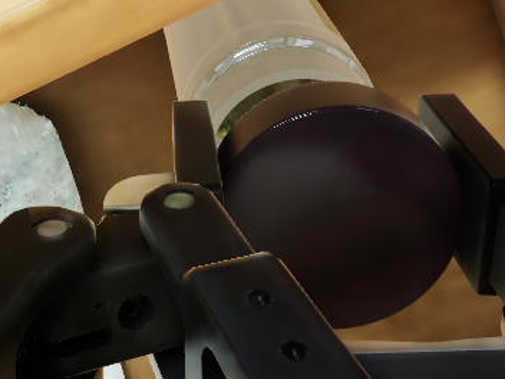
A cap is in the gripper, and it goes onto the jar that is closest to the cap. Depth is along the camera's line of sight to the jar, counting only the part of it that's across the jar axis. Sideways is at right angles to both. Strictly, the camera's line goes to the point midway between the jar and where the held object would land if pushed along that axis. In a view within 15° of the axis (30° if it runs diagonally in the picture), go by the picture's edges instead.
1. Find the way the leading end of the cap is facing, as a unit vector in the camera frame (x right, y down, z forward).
[-0.01, -0.28, 0.96]

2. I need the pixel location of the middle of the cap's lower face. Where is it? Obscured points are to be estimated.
(324,190)

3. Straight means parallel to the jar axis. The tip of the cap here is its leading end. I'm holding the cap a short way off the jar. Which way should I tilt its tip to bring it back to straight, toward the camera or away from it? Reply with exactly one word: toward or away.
toward

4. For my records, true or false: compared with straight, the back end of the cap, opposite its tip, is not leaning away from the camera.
True

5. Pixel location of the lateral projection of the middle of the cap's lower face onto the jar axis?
(307,186)

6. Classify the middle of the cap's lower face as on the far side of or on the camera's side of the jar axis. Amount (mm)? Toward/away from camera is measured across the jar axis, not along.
2.1 mm to the far side

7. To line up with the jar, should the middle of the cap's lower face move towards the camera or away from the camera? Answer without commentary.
Towards

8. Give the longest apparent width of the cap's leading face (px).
237

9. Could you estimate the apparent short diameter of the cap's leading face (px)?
208

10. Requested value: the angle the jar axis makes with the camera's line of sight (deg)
34

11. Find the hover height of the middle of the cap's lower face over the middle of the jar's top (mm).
10.6

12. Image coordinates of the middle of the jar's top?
(295,156)

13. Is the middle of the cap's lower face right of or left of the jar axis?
Right

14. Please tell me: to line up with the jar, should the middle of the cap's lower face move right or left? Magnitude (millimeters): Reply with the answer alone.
2.7 mm left

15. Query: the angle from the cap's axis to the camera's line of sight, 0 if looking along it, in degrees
31

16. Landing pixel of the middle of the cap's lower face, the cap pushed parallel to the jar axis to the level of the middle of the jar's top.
(311,159)

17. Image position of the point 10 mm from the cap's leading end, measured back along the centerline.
(335,218)
